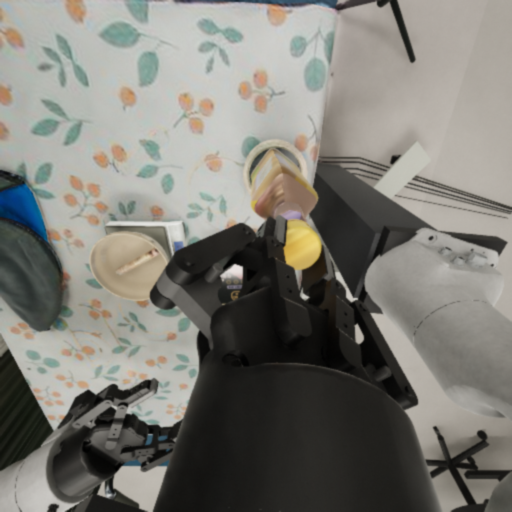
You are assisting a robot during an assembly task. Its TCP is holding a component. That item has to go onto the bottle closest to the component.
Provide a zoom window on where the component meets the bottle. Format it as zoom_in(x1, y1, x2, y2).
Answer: zoom_in(240, 190, 340, 290)
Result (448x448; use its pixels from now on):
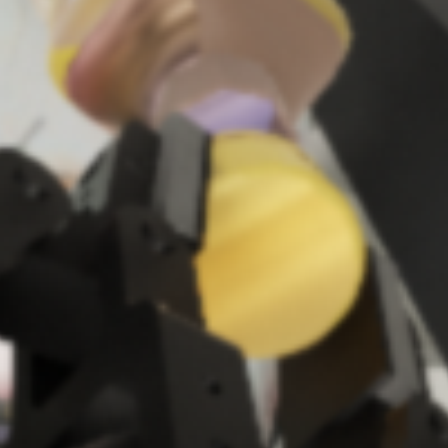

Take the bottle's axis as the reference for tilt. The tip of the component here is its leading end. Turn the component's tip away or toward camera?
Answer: toward

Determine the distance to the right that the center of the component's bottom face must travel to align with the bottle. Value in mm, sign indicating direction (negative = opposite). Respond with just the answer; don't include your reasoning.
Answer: 3

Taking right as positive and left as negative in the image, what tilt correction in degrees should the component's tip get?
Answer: 7°

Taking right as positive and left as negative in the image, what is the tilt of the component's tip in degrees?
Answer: -7°

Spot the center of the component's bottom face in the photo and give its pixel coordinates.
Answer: [237, 227]

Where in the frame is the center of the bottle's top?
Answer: [229, 148]

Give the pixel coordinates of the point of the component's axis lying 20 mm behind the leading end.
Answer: [263, 262]

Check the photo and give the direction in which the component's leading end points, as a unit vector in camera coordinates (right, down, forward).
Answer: [-0.07, -0.32, 0.95]

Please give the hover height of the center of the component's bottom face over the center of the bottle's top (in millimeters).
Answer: 35 mm

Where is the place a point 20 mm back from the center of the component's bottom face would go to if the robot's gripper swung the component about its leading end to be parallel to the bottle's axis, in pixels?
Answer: [254, 283]

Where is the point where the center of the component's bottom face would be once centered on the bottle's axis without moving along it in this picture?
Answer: [254, 226]

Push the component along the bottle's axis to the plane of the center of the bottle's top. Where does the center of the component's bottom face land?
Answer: [214, 149]
